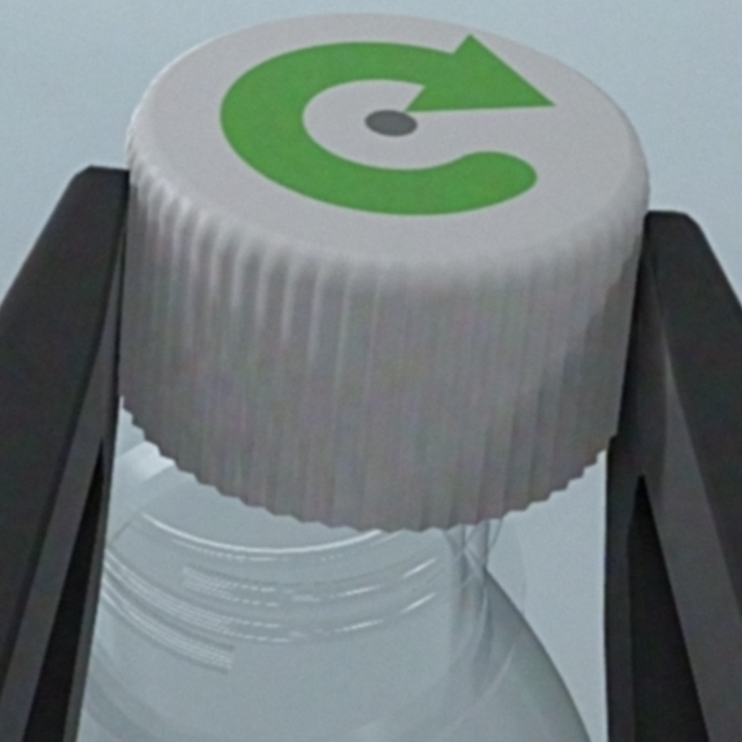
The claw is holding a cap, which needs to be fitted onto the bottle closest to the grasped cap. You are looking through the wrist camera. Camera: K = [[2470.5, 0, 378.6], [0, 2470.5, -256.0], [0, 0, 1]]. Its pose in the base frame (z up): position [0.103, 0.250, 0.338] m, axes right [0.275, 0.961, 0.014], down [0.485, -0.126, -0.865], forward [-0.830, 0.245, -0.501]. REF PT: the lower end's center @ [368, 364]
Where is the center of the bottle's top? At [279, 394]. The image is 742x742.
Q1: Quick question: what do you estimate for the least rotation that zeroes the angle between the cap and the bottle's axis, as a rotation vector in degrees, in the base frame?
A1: [6, 8, 0]

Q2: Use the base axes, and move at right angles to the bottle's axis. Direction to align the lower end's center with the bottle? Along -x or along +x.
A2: -x

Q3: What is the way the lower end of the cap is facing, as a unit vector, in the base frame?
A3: [0.13, -0.11, -0.98]

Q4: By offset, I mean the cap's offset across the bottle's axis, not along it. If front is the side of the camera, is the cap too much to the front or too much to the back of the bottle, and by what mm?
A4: Too much to the front, 2.5 mm.

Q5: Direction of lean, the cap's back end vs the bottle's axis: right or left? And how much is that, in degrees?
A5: Right, 4 degrees

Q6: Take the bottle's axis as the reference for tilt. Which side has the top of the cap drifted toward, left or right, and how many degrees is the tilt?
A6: Right, 4°

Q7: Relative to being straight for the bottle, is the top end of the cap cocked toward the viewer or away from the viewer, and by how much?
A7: Away from the viewer, 9°

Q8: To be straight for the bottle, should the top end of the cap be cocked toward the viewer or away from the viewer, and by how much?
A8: Toward the viewer, 9°

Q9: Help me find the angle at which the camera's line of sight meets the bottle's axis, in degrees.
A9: 45 degrees

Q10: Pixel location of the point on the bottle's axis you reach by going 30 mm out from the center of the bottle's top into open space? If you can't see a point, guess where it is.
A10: [275, 10]

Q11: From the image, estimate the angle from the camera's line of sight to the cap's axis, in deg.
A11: 55 degrees

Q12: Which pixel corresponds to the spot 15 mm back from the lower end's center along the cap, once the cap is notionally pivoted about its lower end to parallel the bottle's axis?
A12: [370, 175]

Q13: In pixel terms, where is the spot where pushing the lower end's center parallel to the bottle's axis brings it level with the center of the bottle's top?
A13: [367, 423]

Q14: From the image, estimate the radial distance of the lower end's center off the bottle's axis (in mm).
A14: 6.1 mm
